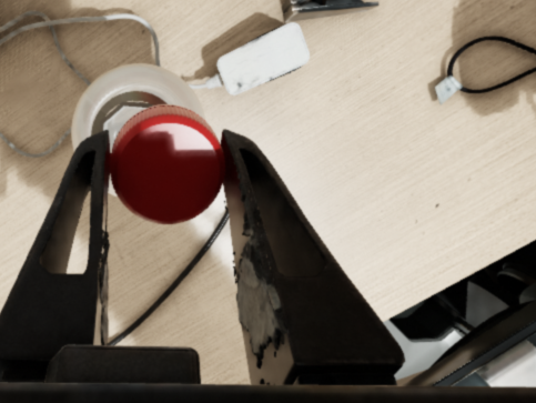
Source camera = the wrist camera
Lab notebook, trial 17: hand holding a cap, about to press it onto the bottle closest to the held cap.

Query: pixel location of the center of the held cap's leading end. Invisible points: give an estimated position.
(164, 157)
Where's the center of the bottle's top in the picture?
(134, 139)
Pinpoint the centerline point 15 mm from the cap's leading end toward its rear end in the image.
(167, 172)
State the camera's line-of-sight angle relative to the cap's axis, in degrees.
15°
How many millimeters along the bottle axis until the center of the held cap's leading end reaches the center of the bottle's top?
Can't tell exactly from nearly end-on: about 12 to 28 mm. A side view would help.
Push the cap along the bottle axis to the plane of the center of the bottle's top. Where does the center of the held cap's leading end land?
(162, 152)
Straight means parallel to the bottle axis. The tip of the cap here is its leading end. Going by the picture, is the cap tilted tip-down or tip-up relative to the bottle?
tip-up
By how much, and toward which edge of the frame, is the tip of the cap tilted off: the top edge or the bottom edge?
9° toward the top edge
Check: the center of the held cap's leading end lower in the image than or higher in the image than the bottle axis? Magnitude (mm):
Lower, 4.4 mm
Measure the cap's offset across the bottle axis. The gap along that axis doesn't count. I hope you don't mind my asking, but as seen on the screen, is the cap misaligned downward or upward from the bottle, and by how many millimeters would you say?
Downward, 4.4 mm
